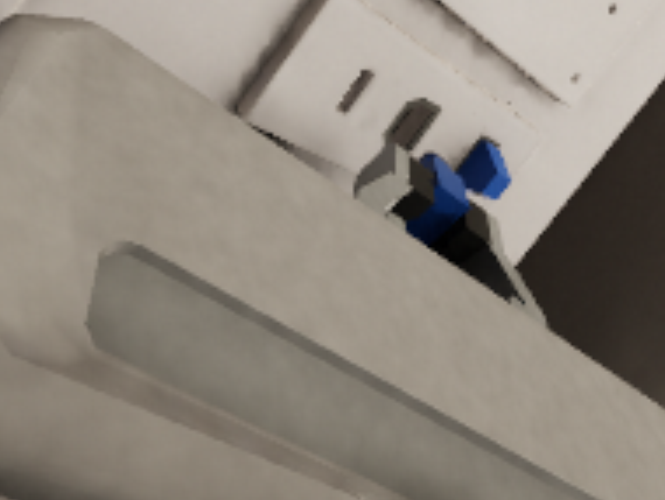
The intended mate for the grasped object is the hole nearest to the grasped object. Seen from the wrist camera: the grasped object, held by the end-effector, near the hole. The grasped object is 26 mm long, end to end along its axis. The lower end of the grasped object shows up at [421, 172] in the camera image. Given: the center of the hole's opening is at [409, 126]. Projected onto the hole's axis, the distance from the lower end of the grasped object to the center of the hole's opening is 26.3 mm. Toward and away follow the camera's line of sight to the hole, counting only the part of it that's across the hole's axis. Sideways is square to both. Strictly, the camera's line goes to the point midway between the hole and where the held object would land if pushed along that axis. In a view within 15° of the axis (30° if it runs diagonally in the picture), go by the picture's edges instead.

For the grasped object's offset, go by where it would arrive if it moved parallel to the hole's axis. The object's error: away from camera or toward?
Toward the camera.
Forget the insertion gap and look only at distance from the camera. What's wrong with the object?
Too close to the camera.
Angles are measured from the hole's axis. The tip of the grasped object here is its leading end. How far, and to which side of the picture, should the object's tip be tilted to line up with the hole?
16° to the left
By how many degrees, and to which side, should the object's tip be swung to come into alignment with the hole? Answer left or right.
16 degrees, left
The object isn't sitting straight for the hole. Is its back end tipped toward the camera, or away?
Toward
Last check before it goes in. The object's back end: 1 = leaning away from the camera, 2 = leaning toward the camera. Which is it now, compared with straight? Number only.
2
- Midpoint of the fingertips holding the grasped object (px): [427, 191]
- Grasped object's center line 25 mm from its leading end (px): [428, 218]
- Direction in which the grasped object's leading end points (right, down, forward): [-0.09, -0.45, 0.89]
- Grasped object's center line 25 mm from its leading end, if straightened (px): [462, 217]
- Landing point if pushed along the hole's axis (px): [385, 133]
